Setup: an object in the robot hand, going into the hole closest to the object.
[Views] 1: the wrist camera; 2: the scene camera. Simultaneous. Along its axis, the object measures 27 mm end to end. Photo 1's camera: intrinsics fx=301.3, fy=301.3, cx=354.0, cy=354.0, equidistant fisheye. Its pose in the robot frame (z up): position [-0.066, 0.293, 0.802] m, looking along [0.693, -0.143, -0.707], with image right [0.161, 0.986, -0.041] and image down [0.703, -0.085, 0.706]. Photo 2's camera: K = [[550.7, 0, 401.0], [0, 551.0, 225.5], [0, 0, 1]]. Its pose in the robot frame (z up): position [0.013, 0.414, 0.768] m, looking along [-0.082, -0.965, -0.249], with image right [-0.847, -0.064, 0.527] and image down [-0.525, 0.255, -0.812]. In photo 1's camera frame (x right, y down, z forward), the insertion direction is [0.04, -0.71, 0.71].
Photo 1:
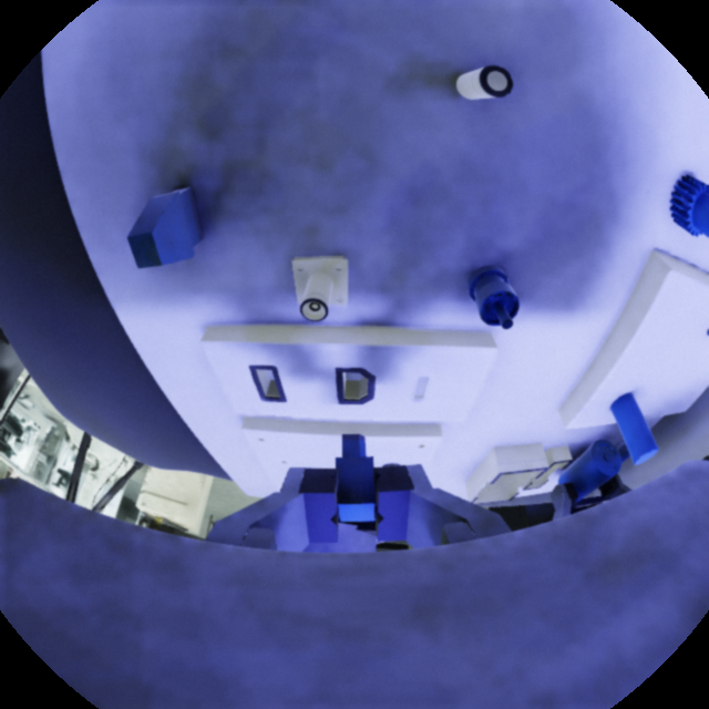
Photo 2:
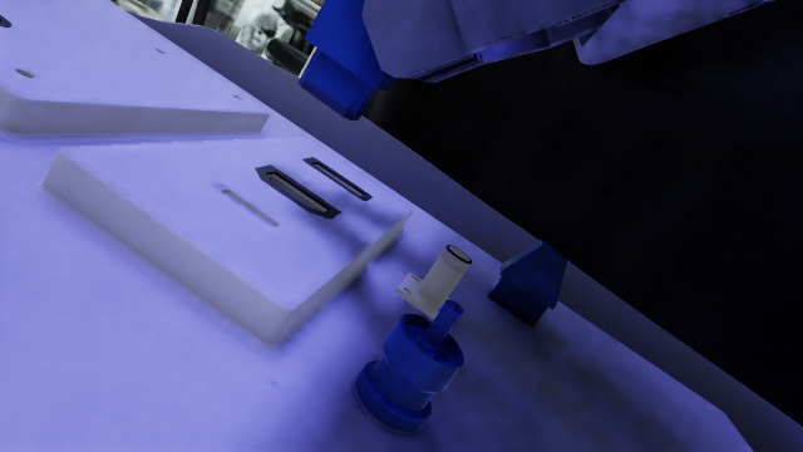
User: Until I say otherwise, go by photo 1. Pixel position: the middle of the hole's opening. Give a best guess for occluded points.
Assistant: [355, 387]
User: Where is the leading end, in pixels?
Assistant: [354, 445]
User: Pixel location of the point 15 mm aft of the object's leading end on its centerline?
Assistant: [355, 481]
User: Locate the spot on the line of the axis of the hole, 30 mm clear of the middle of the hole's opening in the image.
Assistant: [352, 453]
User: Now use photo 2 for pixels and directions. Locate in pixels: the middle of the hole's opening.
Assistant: [296, 191]
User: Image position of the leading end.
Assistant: [327, 102]
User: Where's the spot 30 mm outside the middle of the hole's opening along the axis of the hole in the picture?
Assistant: [354, 91]
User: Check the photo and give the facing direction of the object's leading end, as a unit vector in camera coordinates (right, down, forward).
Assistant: [-0.54, 0.78, 0.32]
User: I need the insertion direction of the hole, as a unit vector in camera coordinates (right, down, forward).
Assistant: [-0.53, 0.81, 0.25]
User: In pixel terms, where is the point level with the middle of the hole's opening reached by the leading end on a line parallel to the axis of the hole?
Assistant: [281, 182]
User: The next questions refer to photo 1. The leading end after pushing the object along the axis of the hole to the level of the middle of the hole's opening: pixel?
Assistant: [356, 394]
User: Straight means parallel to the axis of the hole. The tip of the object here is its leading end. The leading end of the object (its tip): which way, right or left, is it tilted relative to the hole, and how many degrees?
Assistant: Left, 4°
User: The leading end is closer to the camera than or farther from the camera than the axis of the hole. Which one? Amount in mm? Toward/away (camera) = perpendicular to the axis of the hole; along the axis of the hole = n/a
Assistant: 4.5 mm farther
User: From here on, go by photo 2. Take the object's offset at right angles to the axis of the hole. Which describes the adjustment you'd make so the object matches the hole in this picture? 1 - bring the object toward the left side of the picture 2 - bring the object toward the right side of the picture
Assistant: 2
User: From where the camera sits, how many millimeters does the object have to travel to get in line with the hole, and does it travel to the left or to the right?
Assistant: 4.5 mm, to the right
